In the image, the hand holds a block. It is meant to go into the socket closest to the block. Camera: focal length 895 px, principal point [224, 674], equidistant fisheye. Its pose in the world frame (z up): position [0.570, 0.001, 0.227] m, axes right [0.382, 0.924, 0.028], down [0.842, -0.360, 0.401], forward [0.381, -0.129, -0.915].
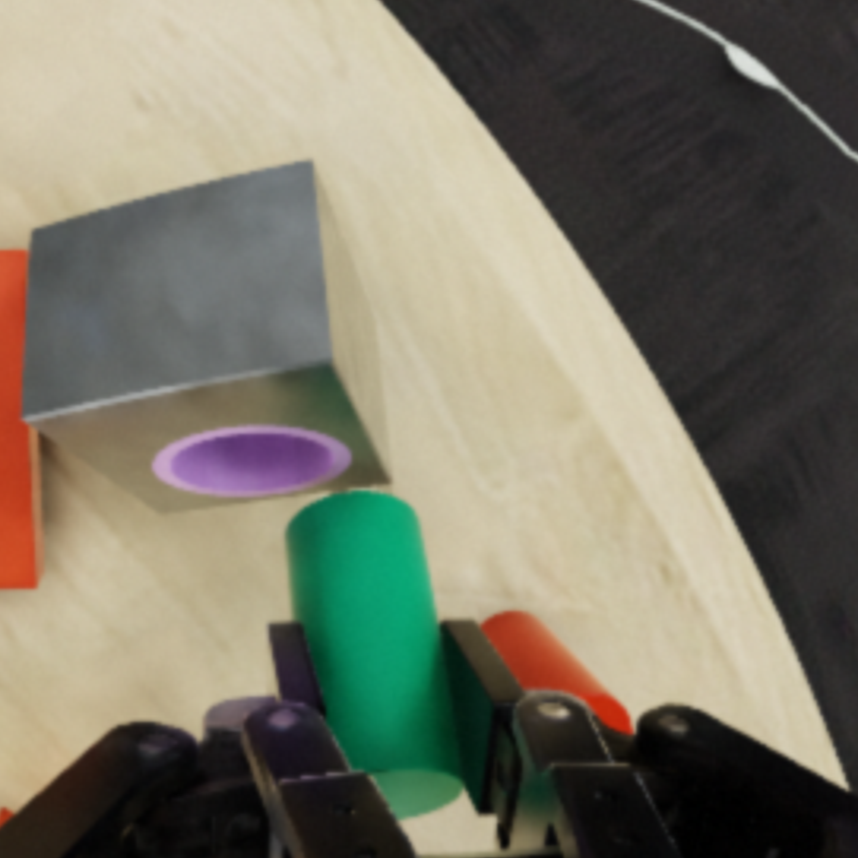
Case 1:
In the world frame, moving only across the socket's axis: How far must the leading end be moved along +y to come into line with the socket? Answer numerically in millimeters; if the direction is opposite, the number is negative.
-17.0

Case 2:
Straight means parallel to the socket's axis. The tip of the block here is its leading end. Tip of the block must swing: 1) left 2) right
2

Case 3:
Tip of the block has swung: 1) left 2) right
1

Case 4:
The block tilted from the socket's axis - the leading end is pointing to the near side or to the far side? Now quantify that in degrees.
far side, 20°

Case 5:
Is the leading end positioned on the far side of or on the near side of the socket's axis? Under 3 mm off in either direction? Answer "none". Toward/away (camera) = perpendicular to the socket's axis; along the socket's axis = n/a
far side

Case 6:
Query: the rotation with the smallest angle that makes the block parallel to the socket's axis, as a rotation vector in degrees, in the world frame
[7, 19, 0]

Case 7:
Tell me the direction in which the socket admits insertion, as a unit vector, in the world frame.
[-0.80, 0.31, -0.51]
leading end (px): [352, 532]
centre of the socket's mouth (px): [252, 464]
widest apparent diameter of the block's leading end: 137 px
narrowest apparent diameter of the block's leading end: 81 px
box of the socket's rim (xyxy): [169, 433, 334, 491]
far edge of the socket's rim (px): [257, 490]
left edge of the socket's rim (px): [170, 470]
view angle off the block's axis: 54°
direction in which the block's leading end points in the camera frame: [-0.03, -0.89, 0.46]
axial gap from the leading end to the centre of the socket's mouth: 9.4 mm
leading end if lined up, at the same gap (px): [254, 510]
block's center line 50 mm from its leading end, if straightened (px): [366, 769]
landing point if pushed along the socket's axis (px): [349, 491]
